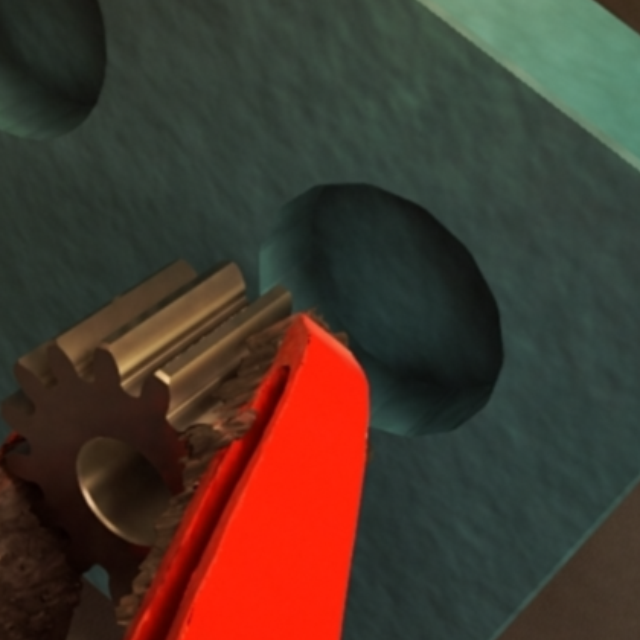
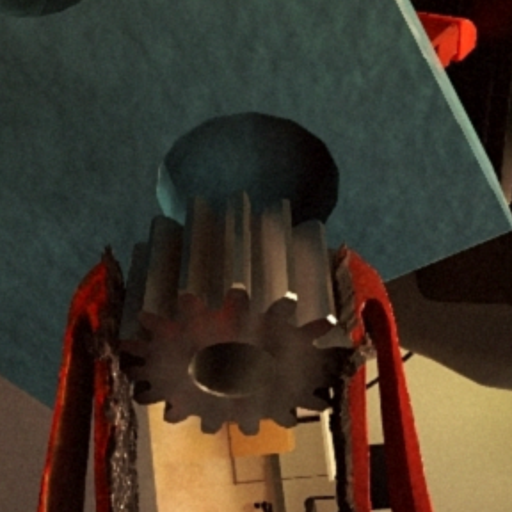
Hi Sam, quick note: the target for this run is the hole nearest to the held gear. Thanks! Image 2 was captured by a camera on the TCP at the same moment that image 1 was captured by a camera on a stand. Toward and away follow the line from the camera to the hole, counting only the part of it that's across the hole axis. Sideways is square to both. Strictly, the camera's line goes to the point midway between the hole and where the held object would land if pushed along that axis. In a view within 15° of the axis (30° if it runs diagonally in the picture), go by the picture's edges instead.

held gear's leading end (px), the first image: [243, 398]
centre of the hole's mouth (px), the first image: [375, 314]
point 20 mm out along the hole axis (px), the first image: [304, 378]
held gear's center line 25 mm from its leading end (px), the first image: [126, 491]
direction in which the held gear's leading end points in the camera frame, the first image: [0.52, -0.46, 0.72]
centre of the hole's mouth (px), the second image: [247, 192]
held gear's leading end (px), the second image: [234, 273]
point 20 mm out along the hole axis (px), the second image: [247, 250]
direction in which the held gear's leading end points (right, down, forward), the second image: [0.04, -0.71, 0.71]
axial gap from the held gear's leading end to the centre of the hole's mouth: 29.8 mm
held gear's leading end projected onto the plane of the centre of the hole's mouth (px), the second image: [236, 183]
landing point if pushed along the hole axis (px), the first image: [355, 302]

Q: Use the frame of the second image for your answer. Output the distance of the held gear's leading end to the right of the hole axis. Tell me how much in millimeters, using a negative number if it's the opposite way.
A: -2.6

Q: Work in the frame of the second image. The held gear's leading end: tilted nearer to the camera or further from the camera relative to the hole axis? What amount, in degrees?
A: further, 2 deg

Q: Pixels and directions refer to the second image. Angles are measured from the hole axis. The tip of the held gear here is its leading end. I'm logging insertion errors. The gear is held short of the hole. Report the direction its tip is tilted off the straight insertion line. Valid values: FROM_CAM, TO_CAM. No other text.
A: FROM_CAM

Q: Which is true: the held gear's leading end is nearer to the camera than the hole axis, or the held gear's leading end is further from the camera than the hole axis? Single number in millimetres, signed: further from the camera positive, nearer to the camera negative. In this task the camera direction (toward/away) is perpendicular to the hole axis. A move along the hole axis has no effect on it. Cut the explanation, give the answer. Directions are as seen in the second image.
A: -2.7

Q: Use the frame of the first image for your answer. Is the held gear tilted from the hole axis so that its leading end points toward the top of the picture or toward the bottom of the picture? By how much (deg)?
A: down, 2 deg

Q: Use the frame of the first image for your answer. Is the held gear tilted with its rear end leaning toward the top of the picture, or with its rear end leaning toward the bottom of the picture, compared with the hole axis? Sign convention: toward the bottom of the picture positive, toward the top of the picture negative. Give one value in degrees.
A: -2
